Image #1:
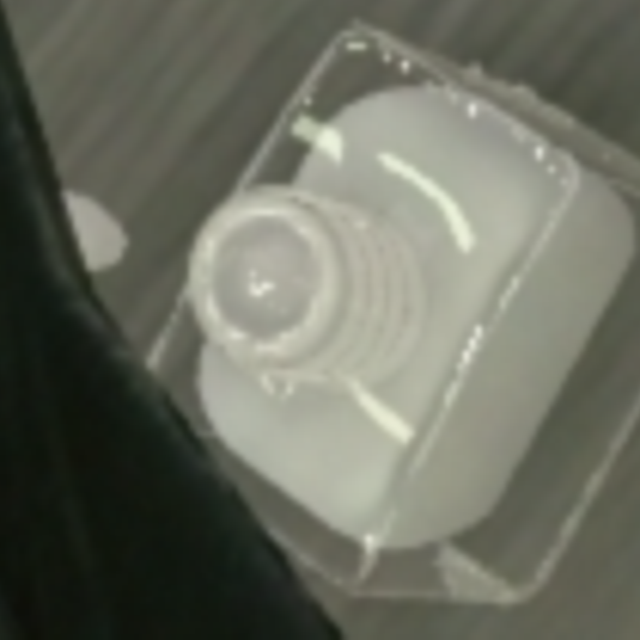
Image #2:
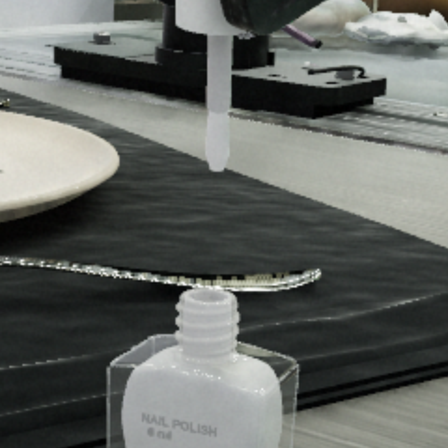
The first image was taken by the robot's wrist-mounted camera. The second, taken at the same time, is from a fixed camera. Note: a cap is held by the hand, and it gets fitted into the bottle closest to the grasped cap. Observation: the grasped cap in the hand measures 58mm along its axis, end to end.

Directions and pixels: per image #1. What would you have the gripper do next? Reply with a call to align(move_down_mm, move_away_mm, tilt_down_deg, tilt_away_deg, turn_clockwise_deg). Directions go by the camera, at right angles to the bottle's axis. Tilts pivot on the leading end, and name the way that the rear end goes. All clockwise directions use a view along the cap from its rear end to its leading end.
align(-0.3, 2.1, 1, -8, 0)
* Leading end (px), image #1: [110, 244]
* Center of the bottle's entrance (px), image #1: [260, 276]
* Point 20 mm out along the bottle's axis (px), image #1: [110, 239]
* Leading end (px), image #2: [217, 169]
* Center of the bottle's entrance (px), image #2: [208, 295]
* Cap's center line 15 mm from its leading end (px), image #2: [218, 91]
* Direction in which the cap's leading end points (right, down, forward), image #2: [-0.06, 0.93, 0.36]
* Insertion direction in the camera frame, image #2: [-0.08, 0.97, 0.24]
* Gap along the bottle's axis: 24 mm
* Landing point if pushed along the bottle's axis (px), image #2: [210, 292]
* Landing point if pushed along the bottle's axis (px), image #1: [289, 288]
